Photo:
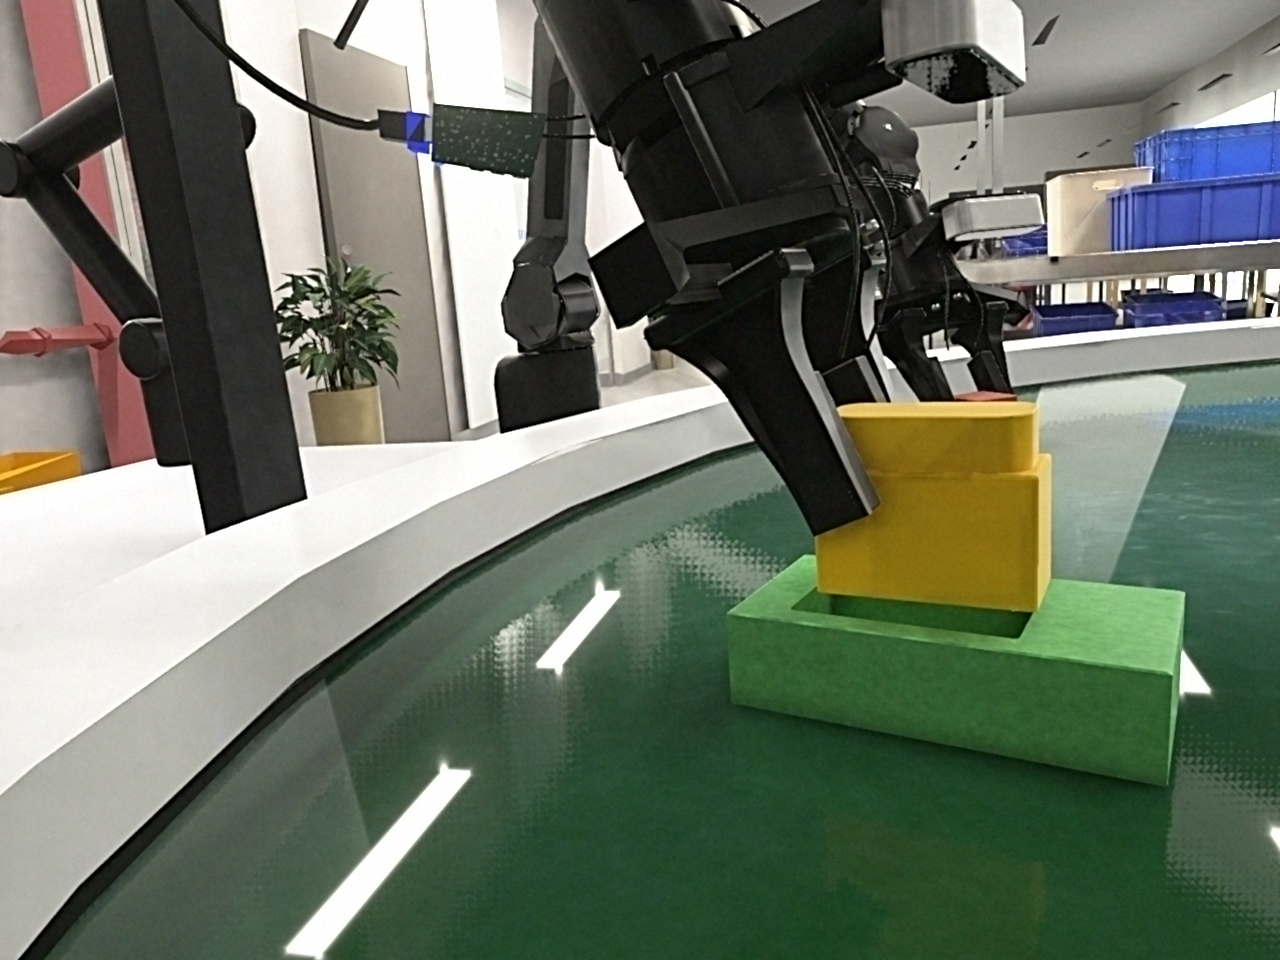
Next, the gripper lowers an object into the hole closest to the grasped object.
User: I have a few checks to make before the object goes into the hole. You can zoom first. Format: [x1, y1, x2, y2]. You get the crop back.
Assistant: [700, 280, 1220, 800]
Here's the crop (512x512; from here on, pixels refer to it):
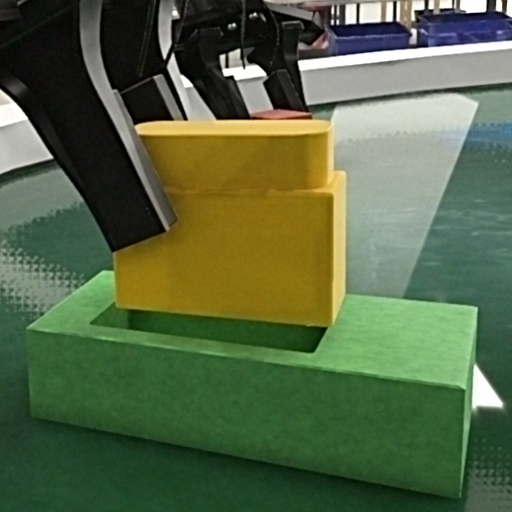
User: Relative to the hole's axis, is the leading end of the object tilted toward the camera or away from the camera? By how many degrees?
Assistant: 0 deg
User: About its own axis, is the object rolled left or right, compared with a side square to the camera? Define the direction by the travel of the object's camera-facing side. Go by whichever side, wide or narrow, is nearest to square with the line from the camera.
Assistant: Left
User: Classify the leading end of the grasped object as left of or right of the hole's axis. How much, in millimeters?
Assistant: 5.6 mm right
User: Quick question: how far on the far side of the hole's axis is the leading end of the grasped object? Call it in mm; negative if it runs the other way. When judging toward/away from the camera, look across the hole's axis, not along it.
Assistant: -1.7
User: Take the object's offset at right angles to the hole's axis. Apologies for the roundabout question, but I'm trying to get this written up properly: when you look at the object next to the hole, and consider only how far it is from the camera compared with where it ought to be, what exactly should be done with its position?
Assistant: Move it farther from the camera
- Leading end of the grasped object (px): (229, 300)
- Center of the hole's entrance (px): (210, 318)
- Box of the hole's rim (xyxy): [87, 290, 336, 354]
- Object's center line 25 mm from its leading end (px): (227, 222)
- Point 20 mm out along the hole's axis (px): (209, 257)
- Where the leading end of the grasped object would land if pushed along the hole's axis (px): (229, 321)
